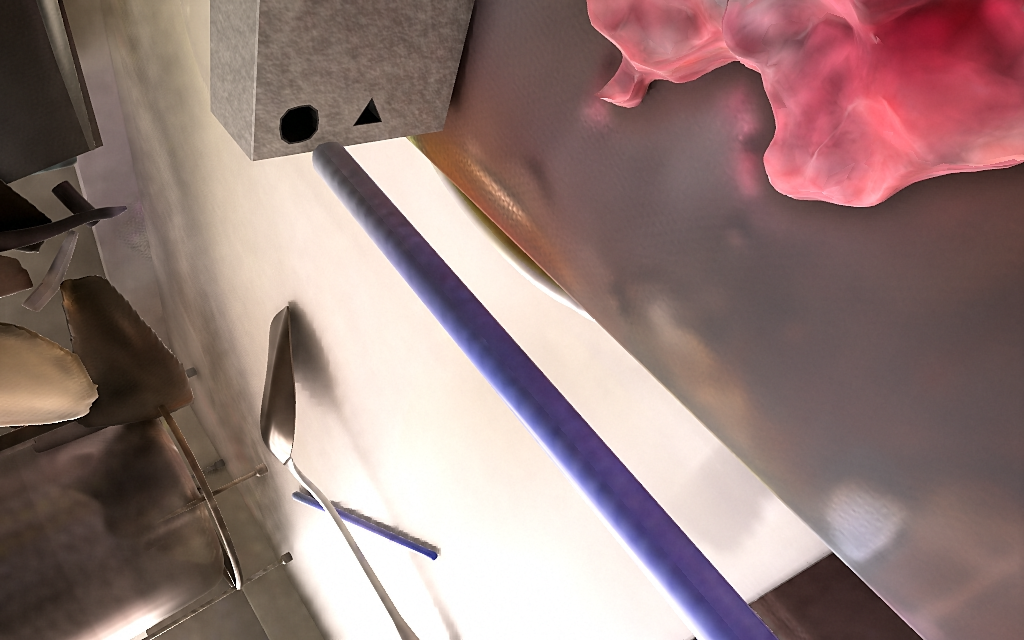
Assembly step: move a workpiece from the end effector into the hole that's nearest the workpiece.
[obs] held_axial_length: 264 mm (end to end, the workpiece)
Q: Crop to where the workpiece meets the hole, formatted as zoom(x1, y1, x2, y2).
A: zoom(240, 70, 410, 240)
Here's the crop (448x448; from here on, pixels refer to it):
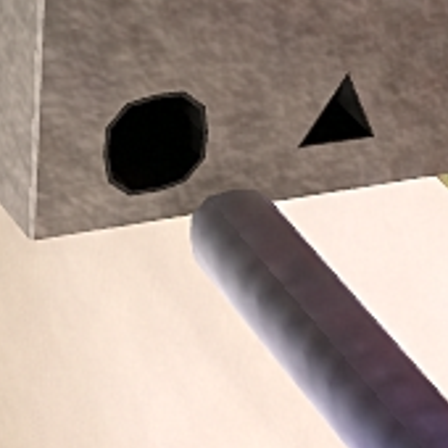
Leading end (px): (226, 222)
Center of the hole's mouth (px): (156, 144)
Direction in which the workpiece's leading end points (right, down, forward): [-0.55, -0.60, 0.59]
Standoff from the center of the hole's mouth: 9.6 mm
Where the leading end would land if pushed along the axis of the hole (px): (166, 156)
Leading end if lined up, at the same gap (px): (216, 210)
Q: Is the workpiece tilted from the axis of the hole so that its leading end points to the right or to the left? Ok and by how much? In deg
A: Right, 1°
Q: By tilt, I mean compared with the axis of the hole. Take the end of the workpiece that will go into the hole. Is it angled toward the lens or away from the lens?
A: Away from the lens
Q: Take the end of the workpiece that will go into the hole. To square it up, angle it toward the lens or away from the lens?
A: Toward the lens
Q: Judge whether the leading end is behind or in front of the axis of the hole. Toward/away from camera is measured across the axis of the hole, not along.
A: Behind
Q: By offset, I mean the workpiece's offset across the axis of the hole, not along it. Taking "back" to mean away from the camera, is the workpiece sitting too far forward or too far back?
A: too far back
